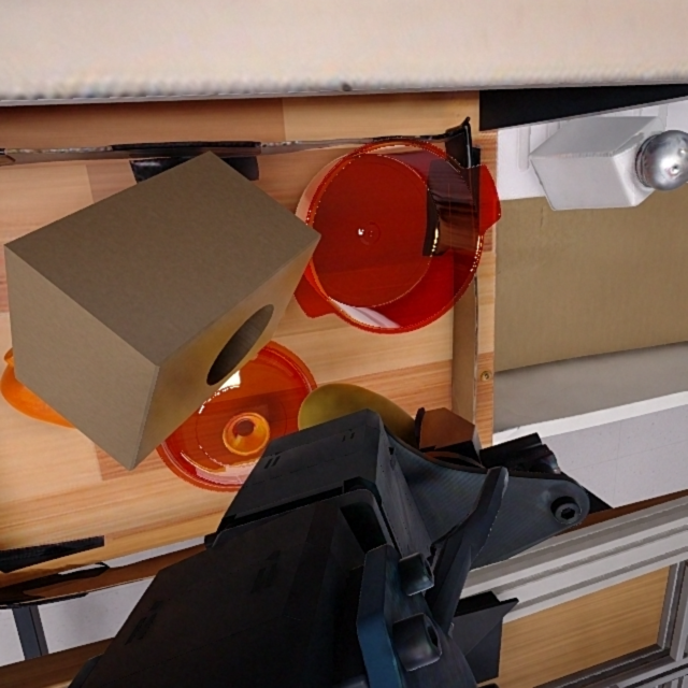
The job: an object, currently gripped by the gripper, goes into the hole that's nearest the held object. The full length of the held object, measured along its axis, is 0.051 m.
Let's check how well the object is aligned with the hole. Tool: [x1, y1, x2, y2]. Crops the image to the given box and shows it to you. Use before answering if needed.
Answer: [140, 240, 380, 480]
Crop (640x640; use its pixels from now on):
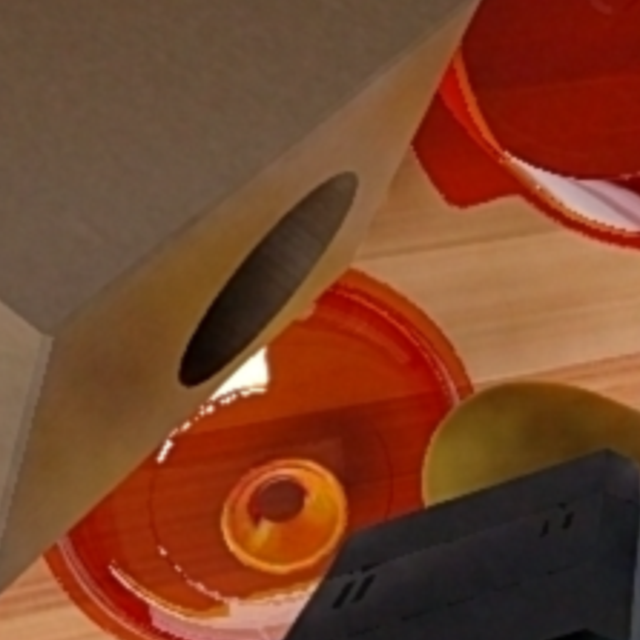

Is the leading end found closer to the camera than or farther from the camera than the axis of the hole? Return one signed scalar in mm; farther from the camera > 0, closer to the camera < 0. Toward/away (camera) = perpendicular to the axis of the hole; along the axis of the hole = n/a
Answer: -4.7

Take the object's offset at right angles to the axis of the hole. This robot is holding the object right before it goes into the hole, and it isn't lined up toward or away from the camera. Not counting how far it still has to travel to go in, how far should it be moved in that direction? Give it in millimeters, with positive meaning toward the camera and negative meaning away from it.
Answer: -4.7 mm

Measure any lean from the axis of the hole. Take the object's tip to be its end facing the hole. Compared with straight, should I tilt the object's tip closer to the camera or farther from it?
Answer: Farther from the camera.

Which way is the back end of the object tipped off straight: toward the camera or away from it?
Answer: The back end is tipped away from the camera.
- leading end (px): (443, 420)
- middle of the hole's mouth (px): (269, 281)
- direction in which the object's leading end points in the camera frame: [-0.78, -0.61, -0.10]
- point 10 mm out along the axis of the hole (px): (331, 329)
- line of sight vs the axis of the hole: 78°
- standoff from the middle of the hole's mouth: 28.4 mm
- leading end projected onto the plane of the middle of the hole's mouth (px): (261, 278)
